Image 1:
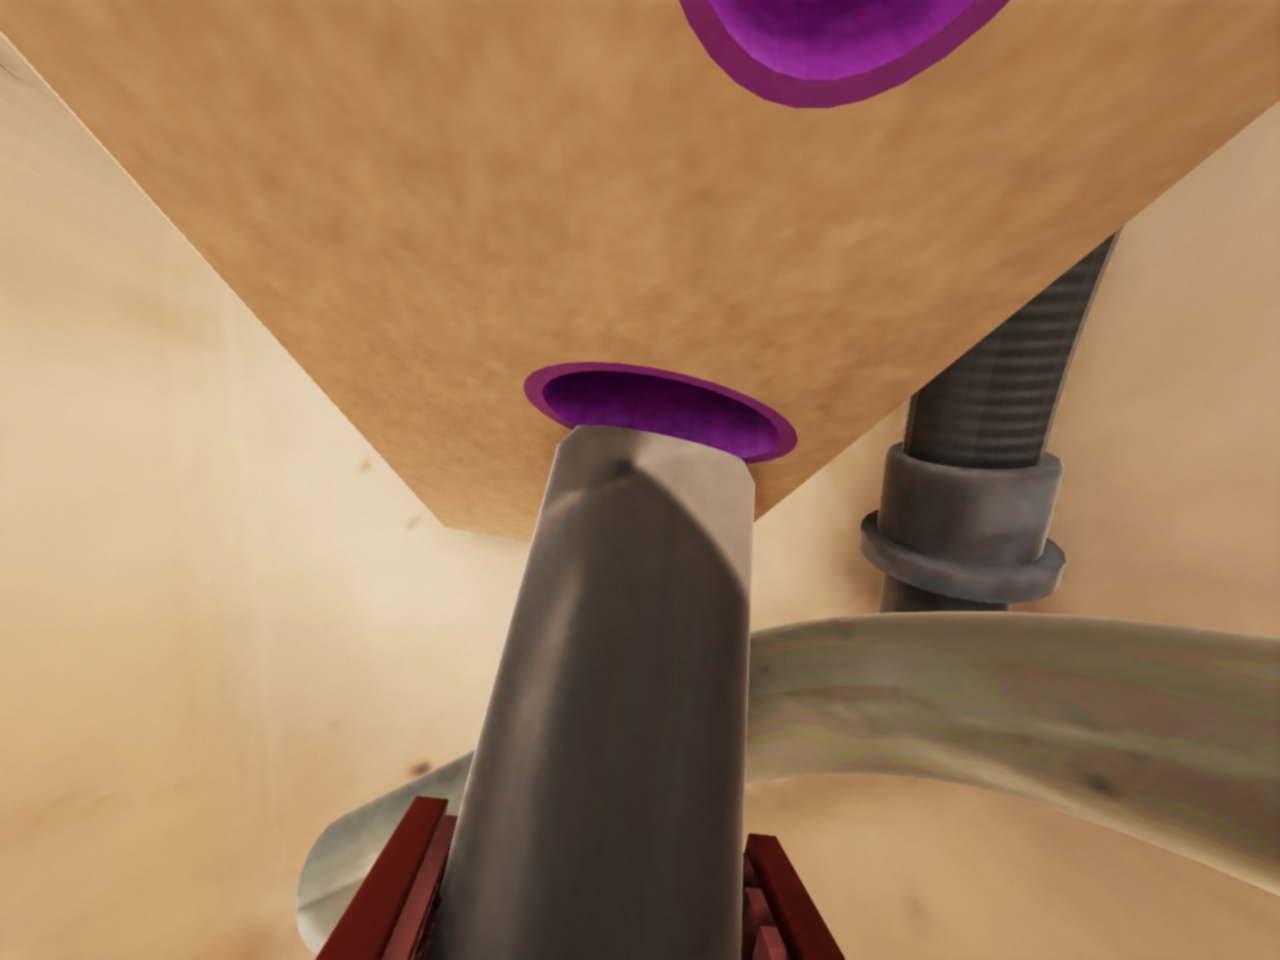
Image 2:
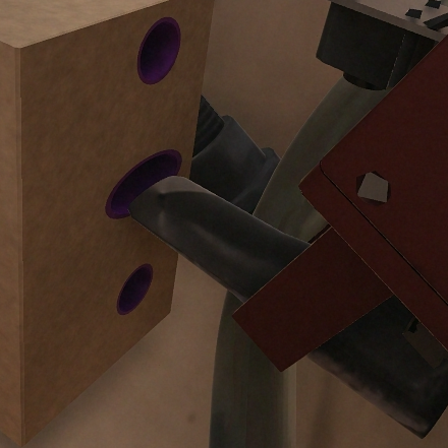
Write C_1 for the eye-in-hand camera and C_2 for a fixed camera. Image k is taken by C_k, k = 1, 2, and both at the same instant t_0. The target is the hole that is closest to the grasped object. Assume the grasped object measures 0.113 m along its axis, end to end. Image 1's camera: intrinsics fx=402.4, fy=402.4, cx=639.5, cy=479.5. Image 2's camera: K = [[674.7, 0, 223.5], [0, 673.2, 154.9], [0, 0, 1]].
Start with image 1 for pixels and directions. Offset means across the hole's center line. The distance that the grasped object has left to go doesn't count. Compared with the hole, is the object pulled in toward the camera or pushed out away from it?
Pushed out

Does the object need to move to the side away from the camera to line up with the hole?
No

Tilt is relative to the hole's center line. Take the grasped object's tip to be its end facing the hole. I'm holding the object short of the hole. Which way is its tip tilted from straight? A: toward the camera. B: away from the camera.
A
